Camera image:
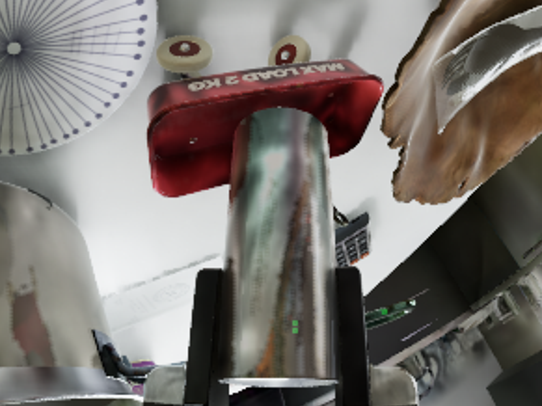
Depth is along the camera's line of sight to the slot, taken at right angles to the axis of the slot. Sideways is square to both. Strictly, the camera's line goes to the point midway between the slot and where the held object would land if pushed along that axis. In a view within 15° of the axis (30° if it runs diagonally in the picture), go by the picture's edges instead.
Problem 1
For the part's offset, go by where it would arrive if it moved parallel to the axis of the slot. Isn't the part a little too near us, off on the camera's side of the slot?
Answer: Yes
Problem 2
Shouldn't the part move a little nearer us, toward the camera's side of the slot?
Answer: No
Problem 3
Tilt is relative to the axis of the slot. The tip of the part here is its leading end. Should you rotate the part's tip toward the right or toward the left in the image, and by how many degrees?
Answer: Toward the left, 25°
